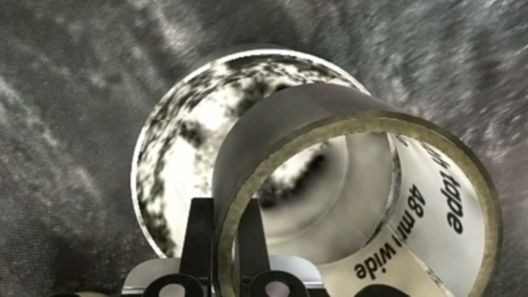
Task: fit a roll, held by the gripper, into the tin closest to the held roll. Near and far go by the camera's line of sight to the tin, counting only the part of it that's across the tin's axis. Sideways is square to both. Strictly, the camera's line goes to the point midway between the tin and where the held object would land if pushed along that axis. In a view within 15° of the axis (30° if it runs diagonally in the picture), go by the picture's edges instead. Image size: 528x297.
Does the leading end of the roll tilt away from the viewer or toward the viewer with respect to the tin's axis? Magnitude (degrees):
0°
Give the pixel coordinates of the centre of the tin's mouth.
(268, 183)
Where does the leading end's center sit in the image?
(315, 184)
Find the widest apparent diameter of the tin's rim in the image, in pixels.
259 px
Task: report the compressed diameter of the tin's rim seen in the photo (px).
237 px
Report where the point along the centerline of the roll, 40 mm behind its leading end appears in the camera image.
(350, 239)
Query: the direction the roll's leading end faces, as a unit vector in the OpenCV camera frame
[-0.10, -0.20, 0.98]
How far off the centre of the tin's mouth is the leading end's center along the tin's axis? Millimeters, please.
7.4 mm
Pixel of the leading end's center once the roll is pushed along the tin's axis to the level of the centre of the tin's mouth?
(311, 177)
